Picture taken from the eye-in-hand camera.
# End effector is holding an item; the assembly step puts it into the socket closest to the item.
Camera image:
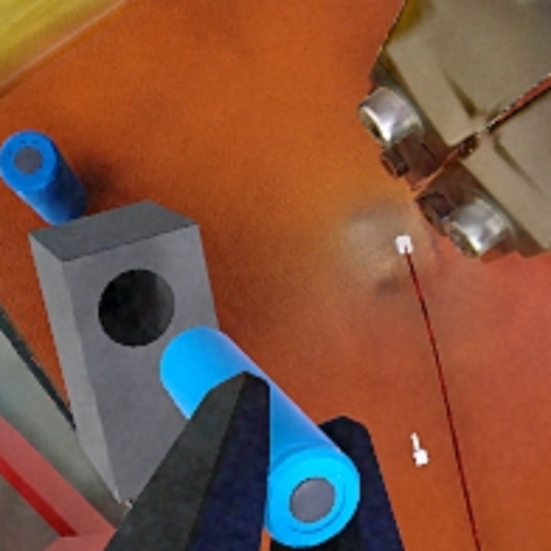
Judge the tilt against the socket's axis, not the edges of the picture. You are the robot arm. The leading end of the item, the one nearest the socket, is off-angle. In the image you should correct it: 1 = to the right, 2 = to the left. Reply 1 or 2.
2
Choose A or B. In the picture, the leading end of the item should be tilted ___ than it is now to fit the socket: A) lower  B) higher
A
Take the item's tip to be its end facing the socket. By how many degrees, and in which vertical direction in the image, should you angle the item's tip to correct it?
3° down
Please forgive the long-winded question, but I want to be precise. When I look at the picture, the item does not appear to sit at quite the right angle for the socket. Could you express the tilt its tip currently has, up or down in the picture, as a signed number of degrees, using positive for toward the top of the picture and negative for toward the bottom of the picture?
+3°
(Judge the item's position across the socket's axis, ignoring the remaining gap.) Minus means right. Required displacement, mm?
4 mm
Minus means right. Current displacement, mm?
-4 mm
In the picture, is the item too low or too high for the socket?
It's too low in the picture.
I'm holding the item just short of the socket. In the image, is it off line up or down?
down
